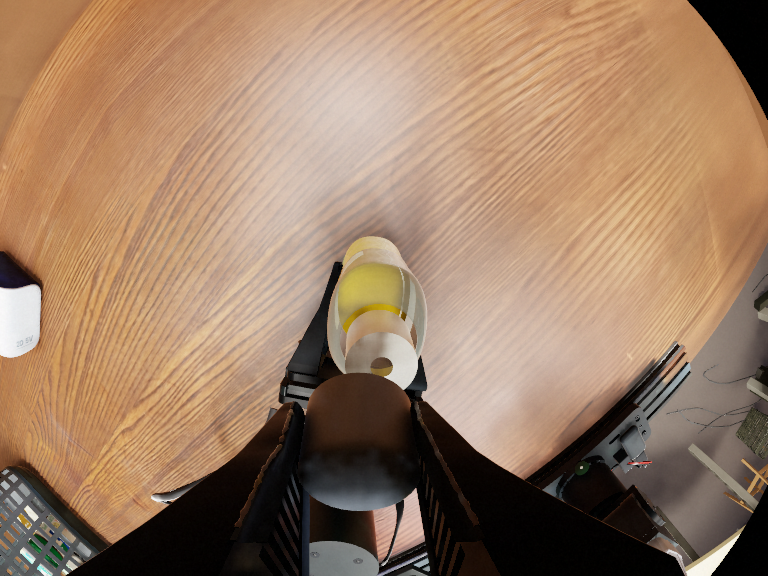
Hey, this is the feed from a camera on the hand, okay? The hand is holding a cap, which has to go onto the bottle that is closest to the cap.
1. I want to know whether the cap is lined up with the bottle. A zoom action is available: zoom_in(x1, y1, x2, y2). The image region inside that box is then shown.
zoom_in(230, 290, 450, 510)
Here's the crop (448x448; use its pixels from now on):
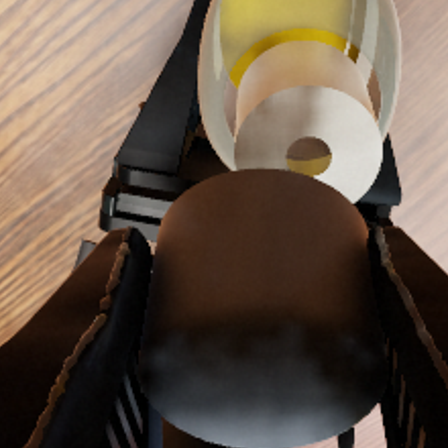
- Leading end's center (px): [263, 252]
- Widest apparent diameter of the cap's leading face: 213 px
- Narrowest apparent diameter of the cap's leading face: 153 px
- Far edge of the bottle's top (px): [310, 221]
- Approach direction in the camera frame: [-0.06, -0.24, 0.97]
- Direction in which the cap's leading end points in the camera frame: [-0.05, -0.38, 0.92]
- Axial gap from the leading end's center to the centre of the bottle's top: 21.2 mm
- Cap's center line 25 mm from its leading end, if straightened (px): [262, 365]
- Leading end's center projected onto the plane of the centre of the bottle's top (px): [264, 185]
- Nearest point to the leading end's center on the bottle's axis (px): [316, 221]
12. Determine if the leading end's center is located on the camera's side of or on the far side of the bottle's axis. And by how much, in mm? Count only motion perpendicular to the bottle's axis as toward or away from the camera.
Far side, 5.3 mm
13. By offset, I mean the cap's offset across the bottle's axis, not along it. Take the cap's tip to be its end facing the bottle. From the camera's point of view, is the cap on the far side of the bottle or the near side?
The far side
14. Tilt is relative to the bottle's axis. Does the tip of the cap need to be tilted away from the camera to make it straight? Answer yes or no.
yes
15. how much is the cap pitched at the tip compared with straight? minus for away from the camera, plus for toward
+9°
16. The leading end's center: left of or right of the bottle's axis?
Left
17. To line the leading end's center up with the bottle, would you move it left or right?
Right
